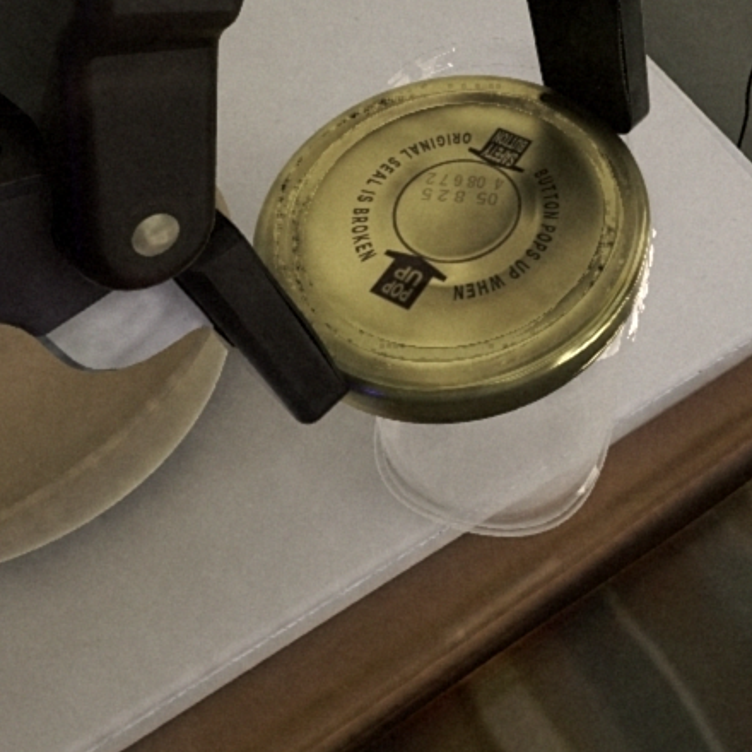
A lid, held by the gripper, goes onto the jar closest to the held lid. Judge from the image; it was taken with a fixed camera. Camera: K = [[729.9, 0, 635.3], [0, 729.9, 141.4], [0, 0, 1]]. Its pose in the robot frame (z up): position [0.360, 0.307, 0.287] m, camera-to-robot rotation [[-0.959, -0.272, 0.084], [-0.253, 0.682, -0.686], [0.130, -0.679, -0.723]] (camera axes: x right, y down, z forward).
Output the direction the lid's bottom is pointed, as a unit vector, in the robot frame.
[-0.06, -0.07, -1.00]

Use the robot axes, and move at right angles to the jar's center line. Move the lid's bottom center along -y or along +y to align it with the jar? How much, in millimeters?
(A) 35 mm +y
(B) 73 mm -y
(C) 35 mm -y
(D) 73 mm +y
C

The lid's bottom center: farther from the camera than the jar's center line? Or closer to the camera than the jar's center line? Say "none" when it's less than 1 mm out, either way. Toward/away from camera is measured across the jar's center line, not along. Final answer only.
Closer

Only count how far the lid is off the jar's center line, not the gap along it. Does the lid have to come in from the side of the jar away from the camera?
No

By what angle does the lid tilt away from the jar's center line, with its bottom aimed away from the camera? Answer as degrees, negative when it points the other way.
2

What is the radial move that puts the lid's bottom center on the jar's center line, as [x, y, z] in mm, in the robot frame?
[7.0, -34.7, 0.0]

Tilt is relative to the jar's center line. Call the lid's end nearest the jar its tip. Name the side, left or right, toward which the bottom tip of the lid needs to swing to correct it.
left

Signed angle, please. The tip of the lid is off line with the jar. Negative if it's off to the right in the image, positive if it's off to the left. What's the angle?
-5°

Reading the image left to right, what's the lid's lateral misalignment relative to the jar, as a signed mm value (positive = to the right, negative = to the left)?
-8 mm

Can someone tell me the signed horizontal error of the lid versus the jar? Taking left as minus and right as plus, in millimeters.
-8 mm

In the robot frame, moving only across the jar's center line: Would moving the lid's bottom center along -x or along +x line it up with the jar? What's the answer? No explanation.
+x

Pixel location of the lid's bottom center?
[464, 238]

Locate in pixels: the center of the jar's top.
[500, 119]

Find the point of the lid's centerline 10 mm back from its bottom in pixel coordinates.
[457, 207]

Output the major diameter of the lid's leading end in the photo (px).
386 px

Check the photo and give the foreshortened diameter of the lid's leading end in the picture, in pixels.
313 px

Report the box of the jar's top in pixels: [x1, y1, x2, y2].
[362, 36, 630, 225]

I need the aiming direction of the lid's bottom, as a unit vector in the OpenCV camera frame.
[-0.06, 0.65, 0.76]

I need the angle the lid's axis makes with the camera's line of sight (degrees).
34°

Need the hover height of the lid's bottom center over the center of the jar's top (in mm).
4 mm

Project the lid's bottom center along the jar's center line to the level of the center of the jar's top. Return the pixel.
[465, 252]

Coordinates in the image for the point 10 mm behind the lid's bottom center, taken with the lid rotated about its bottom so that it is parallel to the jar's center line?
[462, 205]
